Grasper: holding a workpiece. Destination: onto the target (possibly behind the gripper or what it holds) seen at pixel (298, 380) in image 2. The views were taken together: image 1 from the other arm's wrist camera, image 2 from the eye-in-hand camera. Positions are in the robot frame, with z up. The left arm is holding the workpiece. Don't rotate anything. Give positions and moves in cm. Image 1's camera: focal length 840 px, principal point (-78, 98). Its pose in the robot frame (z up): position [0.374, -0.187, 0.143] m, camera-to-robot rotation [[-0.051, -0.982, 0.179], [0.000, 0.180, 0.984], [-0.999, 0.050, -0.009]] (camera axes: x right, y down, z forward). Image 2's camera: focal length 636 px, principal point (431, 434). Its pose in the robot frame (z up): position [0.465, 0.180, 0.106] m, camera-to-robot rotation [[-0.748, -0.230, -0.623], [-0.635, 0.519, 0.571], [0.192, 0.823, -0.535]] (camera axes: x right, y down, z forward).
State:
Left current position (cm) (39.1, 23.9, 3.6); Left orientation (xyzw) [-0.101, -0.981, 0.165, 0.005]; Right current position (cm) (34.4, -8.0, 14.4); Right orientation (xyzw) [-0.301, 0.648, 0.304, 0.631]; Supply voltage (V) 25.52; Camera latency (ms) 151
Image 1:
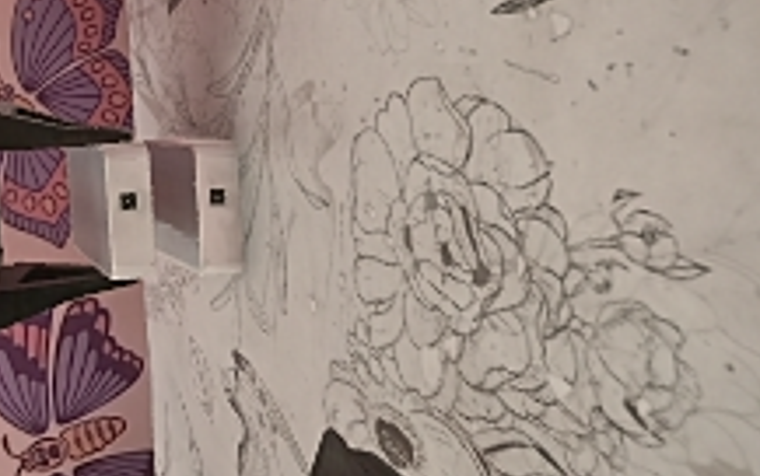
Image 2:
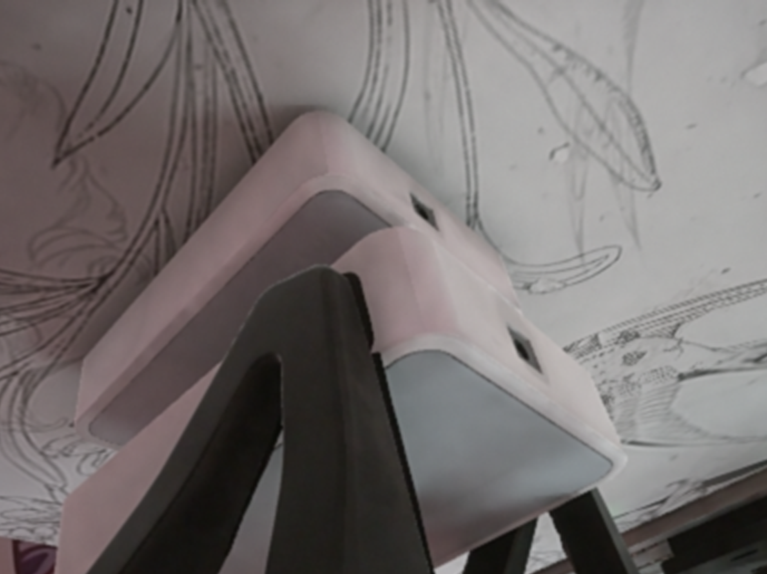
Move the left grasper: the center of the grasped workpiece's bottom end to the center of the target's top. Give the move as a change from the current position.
(-0.2, 1.1, -2.6)
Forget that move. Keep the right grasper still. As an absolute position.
(34.4, -8.0, 14.4)
